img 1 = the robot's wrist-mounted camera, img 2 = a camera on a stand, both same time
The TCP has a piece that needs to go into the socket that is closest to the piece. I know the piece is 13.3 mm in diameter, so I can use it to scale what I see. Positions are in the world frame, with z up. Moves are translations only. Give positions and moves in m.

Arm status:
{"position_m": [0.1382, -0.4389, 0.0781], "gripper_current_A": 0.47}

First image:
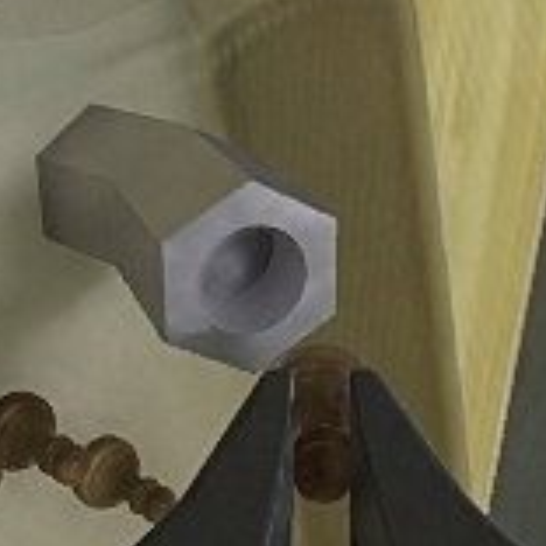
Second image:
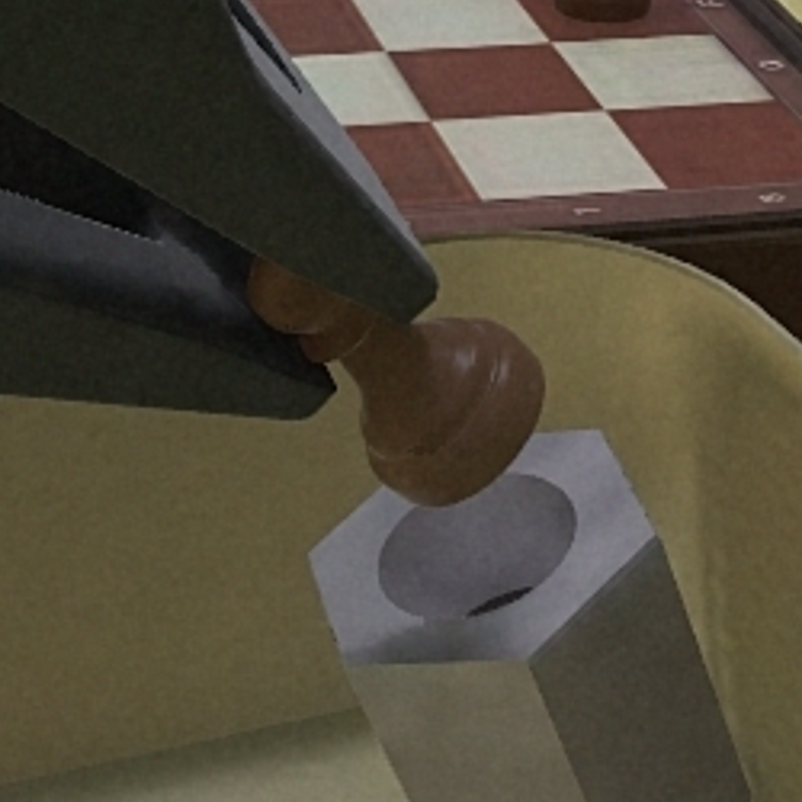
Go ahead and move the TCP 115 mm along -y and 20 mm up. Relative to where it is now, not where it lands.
[0.0000, -0.1150, 0.0200]

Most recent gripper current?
0.47 A
